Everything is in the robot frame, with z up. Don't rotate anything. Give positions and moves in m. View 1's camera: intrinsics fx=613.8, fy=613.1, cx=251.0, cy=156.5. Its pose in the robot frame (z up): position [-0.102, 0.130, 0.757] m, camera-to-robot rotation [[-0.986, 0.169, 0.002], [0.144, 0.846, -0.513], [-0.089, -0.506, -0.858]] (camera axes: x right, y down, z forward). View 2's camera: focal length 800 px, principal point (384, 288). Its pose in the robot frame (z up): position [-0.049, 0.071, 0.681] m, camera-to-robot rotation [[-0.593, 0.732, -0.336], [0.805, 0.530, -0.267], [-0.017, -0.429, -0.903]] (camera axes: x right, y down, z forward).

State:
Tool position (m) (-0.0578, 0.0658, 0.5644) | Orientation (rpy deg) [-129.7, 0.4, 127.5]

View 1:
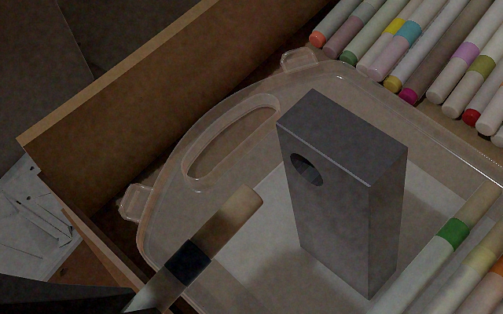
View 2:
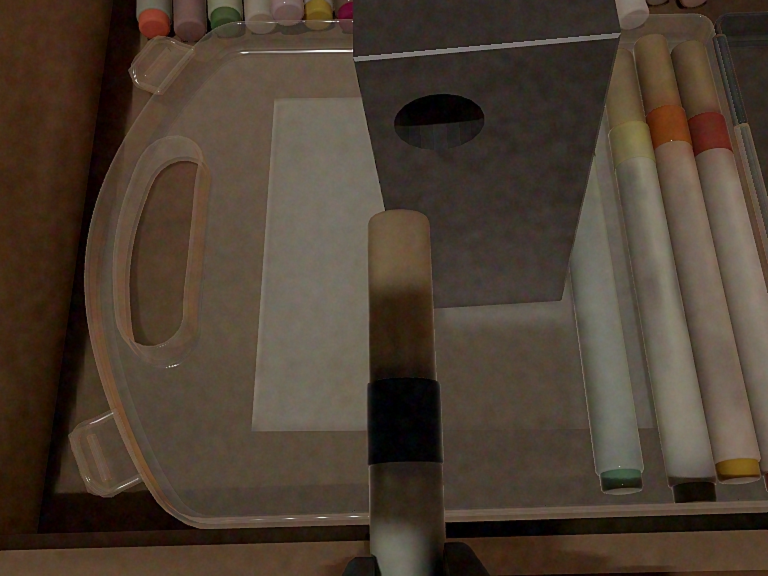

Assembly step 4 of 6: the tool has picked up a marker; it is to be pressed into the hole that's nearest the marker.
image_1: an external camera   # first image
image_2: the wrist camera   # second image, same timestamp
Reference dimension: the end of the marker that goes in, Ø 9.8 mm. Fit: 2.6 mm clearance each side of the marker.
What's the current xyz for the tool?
(-0.0578, 0.0658, 0.5644)
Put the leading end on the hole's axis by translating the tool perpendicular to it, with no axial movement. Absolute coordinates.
(-0.0623, 0.0716, 0.5644)
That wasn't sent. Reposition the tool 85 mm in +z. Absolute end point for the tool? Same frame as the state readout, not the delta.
(-0.0578, 0.0658, 0.6494)
